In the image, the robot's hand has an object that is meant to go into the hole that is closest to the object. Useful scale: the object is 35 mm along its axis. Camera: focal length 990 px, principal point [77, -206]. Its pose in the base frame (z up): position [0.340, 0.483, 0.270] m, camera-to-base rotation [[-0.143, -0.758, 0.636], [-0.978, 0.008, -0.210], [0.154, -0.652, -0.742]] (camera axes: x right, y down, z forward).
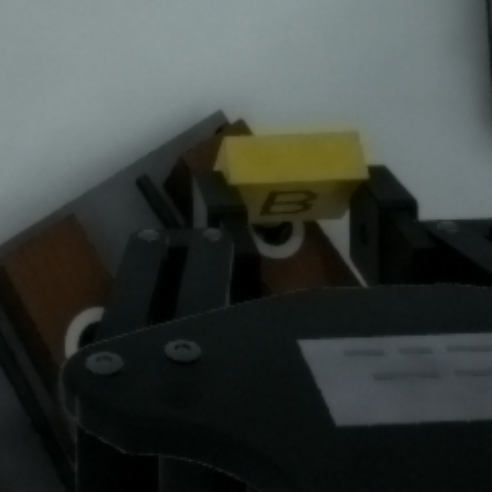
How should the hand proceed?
Swing the object's back end 9 deg right, pivoting on its leading end. Shift the object 0.0017 m right and 0.0008 m toward the bottom of the picture. Then push it straight in.

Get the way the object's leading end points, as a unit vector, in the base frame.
[0.00, -0.15, -0.99]

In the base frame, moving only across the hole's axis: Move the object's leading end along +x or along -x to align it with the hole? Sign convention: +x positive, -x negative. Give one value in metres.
-0.0010
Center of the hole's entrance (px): [272, 224]
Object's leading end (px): [267, 216]
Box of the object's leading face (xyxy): [255, 204, 279, 229]
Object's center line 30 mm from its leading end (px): [291, 166]
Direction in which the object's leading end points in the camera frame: [-0.01, 0.65, 0.76]
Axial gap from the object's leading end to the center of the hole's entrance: 0.0020 m
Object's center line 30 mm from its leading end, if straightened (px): [313, 164]
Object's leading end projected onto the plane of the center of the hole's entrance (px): [264, 220]
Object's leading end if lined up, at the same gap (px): [275, 220]
